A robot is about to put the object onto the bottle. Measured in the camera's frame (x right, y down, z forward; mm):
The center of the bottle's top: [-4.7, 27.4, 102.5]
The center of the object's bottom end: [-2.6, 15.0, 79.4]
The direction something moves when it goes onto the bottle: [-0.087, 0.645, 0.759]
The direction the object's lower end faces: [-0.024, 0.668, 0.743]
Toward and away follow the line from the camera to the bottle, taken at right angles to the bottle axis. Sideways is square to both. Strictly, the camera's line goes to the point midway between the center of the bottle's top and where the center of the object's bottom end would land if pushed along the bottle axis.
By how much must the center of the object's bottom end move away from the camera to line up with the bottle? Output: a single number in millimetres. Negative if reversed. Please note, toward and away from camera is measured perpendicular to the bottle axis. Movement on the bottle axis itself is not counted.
5.5
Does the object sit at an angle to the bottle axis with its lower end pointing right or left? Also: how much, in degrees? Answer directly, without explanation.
Right, 4°
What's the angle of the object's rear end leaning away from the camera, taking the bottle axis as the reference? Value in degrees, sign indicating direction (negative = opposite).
1
